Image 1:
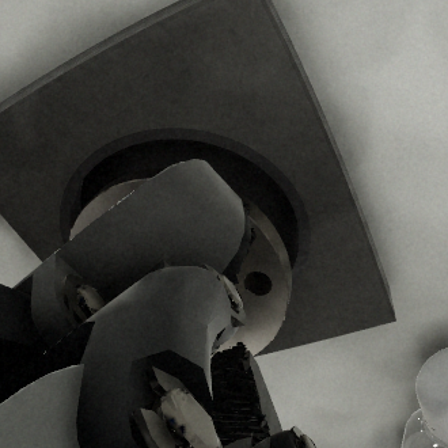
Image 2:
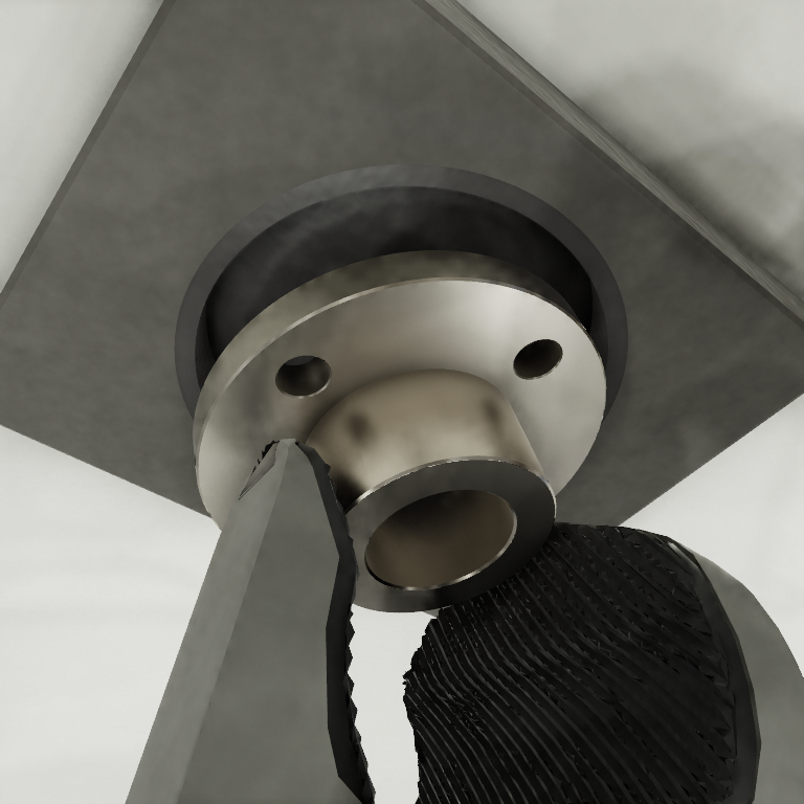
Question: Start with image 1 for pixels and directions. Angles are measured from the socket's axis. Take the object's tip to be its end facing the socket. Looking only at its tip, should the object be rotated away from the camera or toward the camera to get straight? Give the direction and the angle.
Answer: Toward the camera, 6°
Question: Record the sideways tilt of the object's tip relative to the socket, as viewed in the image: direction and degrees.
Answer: Right, 11°
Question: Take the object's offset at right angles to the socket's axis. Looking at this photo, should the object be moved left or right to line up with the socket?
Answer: It should be moved left.
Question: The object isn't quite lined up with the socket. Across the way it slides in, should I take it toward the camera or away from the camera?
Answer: toward
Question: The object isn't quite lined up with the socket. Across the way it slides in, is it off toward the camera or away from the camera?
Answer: away
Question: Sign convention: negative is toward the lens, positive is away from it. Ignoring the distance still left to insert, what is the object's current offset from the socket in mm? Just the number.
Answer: 0.6
